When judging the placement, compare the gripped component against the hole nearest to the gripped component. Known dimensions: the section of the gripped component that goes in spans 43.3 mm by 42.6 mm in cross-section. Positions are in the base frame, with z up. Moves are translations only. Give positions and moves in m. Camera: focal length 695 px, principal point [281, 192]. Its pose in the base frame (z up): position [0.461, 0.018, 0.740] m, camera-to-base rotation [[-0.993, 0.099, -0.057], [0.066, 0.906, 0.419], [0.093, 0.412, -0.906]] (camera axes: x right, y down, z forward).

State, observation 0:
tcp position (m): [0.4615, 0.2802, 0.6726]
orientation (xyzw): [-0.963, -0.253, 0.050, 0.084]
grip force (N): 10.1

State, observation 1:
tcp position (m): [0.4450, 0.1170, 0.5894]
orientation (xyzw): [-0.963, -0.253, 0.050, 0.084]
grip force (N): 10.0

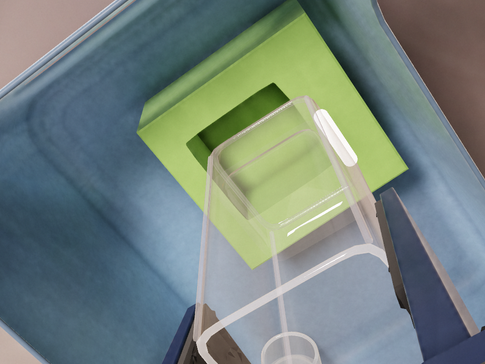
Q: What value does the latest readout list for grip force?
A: 10.0 N
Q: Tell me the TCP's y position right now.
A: 0.1170
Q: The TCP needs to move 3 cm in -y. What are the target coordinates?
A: [0.4450, 0.0870, 0.5894]
